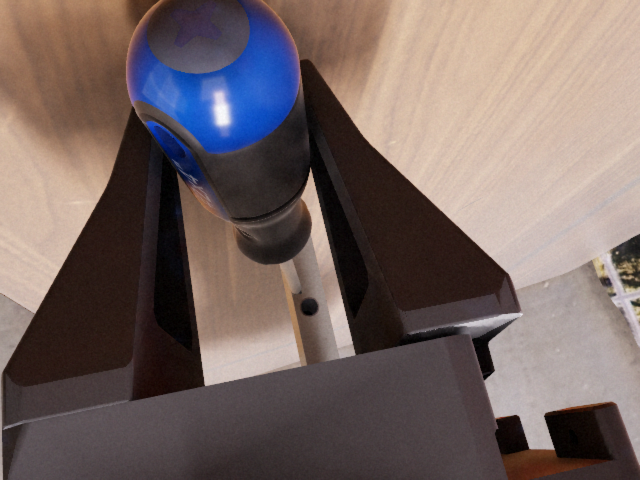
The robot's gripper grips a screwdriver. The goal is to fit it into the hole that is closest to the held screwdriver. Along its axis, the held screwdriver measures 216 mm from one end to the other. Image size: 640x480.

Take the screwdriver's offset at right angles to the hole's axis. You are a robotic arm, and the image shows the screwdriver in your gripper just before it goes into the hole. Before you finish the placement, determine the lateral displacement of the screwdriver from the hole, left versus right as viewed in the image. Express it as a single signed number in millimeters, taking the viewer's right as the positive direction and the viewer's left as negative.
-7 mm
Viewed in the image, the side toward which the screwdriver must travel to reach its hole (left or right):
Right
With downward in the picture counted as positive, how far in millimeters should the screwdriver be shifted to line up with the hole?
+5 mm
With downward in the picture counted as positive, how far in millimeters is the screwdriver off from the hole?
-5 mm
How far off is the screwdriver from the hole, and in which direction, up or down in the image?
5 mm up
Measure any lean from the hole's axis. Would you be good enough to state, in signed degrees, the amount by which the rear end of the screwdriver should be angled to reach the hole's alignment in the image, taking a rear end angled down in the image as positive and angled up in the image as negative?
-2°
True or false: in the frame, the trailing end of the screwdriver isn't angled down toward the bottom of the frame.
False
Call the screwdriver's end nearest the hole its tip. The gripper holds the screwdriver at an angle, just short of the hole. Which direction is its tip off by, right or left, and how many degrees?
Right, 7 degrees
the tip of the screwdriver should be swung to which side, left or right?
left
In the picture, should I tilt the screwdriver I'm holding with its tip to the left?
Yes
